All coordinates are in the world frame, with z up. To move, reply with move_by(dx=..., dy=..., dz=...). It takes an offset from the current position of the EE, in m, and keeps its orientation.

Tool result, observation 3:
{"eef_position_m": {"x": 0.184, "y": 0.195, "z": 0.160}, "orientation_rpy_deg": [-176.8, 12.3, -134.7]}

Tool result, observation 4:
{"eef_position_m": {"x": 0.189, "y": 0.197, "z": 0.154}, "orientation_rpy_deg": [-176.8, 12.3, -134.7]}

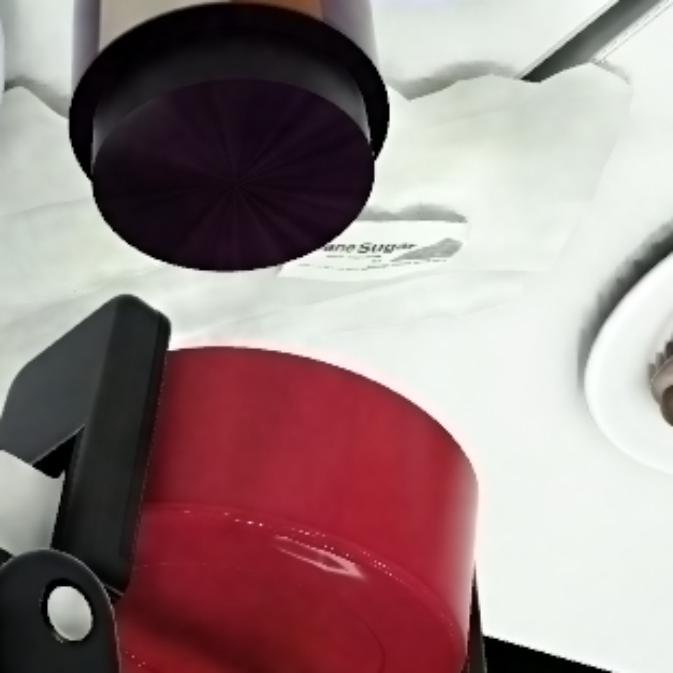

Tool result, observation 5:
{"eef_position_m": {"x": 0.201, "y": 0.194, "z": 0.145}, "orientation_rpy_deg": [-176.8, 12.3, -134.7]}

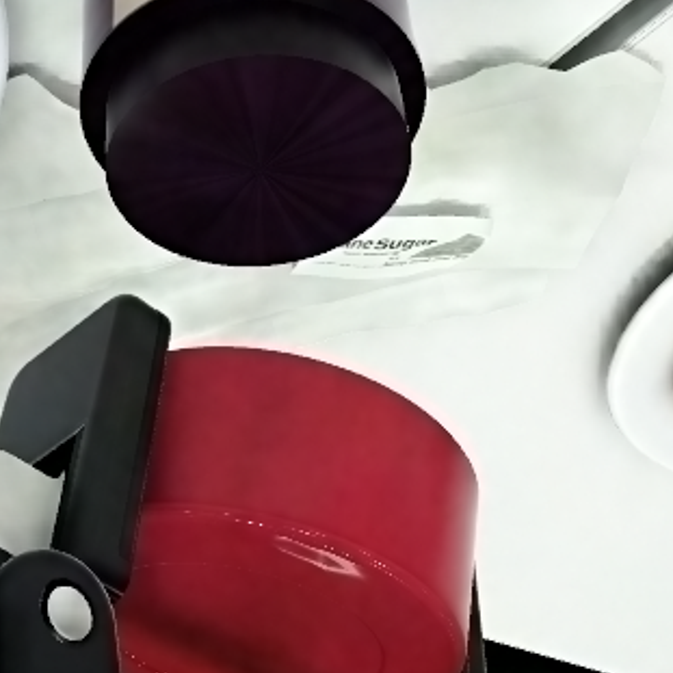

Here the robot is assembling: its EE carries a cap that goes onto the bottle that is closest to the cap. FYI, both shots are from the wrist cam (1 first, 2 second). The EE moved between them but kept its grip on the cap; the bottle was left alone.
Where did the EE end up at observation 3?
{"x": 0.184, "y": 0.195, "z": 0.160}

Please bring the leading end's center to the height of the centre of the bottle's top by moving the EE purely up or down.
move_by(dx=0.000, dy=0.000, dz=-0.041)

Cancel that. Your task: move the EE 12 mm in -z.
move_by(dx=0.000, dy=0.000, dz=-0.012)
